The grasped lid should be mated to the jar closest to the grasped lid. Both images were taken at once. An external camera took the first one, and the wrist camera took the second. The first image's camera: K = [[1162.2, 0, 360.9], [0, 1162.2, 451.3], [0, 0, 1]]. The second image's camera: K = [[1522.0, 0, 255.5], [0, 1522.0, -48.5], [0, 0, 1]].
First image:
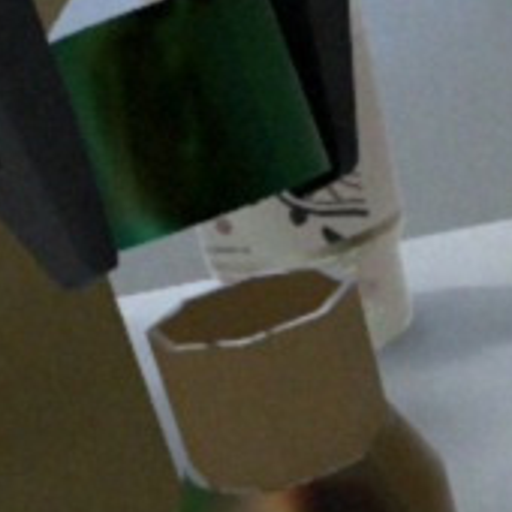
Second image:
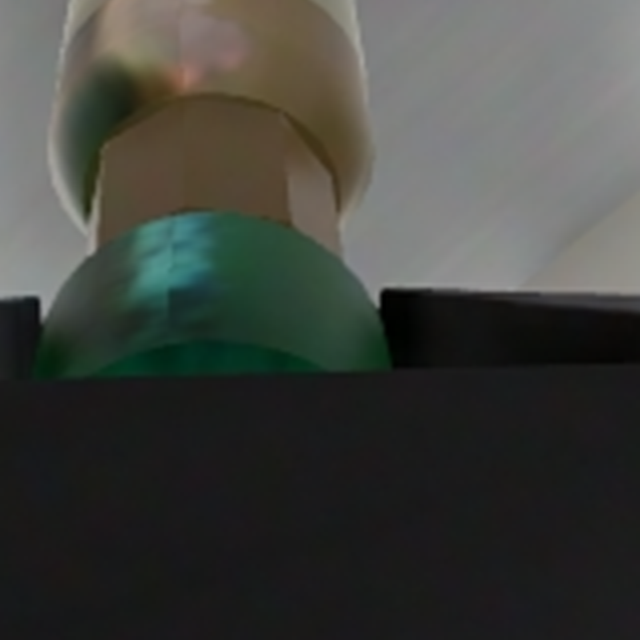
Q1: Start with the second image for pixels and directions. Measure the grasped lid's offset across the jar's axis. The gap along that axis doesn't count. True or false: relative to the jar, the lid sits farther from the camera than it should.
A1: False
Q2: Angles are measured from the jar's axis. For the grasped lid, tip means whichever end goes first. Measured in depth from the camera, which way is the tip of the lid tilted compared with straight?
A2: Away from the camera
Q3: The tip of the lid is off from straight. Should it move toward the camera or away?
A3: toward
